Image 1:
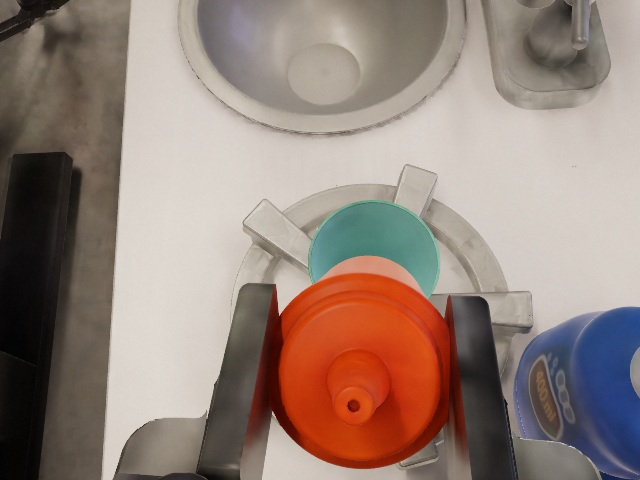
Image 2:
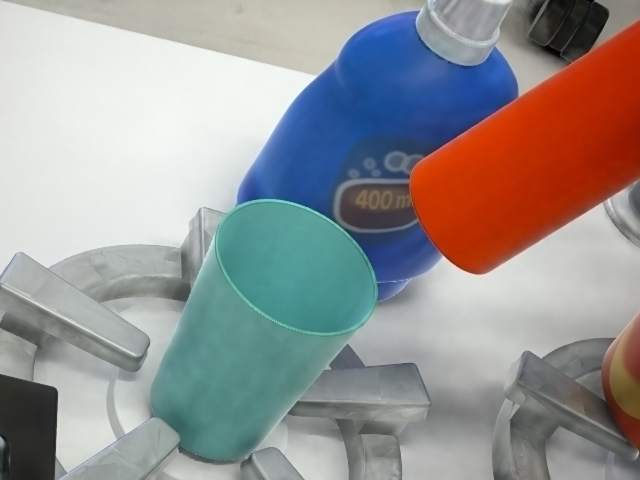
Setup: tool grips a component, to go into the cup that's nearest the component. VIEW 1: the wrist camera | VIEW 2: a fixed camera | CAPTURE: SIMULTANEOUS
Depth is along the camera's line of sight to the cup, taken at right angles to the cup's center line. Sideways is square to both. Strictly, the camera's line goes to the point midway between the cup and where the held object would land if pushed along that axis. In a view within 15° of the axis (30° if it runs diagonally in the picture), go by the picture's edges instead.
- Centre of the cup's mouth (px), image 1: (373, 260)
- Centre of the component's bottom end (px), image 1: (368, 313)
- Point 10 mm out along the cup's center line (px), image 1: (375, 250)
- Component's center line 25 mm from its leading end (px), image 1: (366, 324)
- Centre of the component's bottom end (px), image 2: (451, 218)
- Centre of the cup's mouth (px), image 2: (297, 265)
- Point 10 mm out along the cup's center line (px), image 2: (311, 242)
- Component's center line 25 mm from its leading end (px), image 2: (522, 173)
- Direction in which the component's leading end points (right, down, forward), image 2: [-0.72, 0.47, 0.52]
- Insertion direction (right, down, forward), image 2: [-0.40, 0.65, 0.65]
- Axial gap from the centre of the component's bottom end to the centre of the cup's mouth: 35.0 mm
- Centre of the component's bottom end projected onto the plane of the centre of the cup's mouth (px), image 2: (396, 301)
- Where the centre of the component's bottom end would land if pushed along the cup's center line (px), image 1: (364, 339)
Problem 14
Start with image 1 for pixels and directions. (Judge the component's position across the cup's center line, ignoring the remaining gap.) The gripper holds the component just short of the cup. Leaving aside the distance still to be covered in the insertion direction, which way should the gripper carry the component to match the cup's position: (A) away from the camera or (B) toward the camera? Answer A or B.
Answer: A
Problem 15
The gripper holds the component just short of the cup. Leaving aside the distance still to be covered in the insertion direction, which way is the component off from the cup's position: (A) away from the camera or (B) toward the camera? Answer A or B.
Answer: B
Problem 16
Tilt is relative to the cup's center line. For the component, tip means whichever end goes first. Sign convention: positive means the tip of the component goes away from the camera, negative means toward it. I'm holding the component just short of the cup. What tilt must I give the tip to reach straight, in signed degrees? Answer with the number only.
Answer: -22
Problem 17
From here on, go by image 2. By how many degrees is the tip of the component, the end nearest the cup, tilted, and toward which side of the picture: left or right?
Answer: 21° to the left
